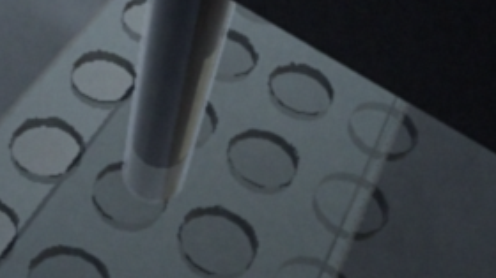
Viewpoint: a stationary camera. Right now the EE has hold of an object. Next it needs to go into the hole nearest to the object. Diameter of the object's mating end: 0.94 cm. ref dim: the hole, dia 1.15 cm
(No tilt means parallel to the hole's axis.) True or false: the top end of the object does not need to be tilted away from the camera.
False
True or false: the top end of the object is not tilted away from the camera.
True
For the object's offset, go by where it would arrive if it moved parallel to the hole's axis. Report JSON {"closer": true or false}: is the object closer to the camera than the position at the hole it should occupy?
{"closer": true}
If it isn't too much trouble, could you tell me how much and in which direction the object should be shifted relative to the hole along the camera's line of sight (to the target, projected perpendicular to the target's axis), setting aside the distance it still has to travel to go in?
1.3 mm away from the camera
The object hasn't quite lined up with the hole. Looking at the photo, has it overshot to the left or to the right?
It has overshot to the right.
